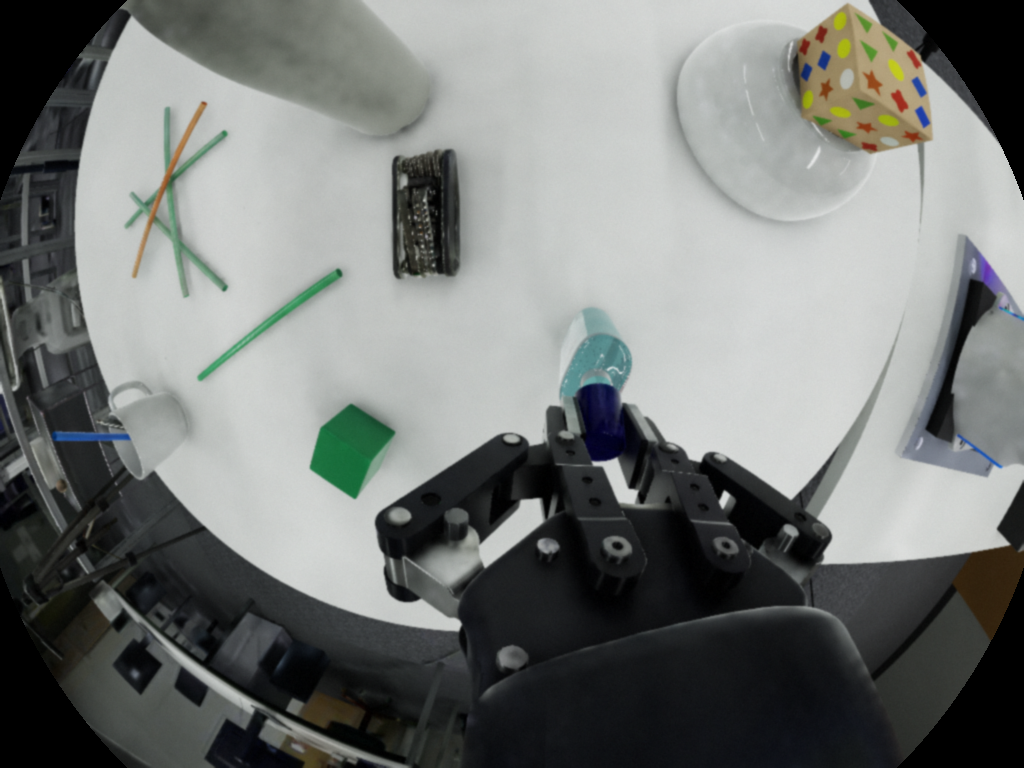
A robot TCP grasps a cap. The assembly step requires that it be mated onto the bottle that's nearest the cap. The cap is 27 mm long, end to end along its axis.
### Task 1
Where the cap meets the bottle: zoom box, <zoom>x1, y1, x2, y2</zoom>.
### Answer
<zoom>520, 310, 660, 450</zoom>
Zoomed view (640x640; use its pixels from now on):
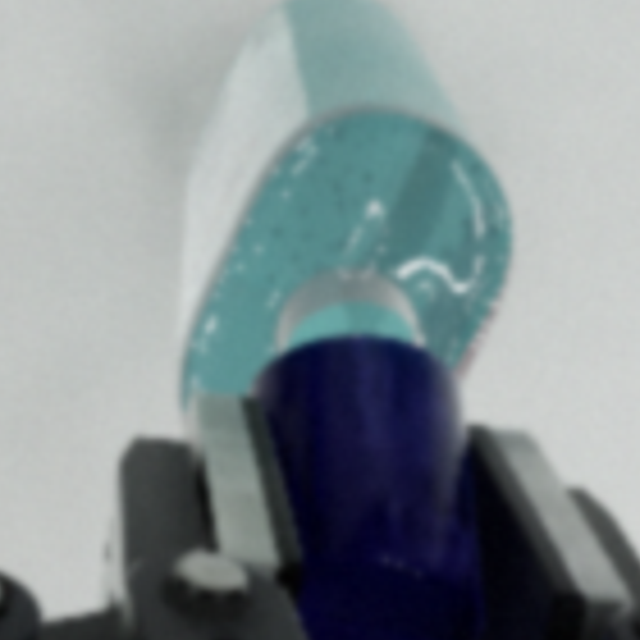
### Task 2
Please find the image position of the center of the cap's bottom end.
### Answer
(354, 405)
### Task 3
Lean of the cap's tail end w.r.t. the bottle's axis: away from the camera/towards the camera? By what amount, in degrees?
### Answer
27° away
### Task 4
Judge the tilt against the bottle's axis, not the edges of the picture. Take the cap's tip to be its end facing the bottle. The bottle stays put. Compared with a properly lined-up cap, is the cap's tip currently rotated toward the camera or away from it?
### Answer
The tip is rotated 27° toward the camera.
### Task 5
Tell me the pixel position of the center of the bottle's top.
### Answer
(345, 336)
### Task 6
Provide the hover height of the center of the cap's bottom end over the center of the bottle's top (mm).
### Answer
14.8
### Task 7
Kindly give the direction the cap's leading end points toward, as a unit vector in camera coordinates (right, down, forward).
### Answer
[0.12, -0.75, 0.65]
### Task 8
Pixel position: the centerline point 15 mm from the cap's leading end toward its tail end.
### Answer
(357, 528)
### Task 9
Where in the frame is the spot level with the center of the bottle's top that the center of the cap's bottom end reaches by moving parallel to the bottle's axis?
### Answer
(345, 353)
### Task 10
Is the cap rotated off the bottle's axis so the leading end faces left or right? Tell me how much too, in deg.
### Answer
7° right
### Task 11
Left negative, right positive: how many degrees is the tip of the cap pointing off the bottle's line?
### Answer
7°
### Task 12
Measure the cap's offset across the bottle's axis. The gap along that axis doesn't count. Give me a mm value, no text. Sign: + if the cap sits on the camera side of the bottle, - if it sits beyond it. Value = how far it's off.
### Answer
-1.9
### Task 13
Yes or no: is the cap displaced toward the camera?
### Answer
No
